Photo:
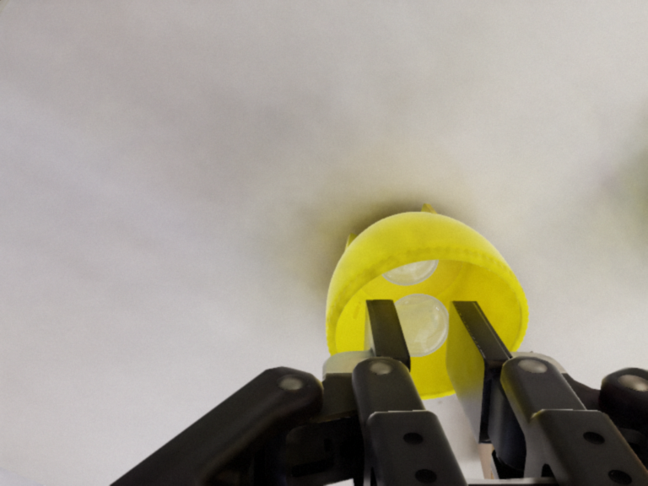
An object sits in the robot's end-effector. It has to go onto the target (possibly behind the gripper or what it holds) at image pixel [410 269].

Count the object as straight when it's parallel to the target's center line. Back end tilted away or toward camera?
toward

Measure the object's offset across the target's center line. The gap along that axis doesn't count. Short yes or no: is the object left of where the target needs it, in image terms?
Yes
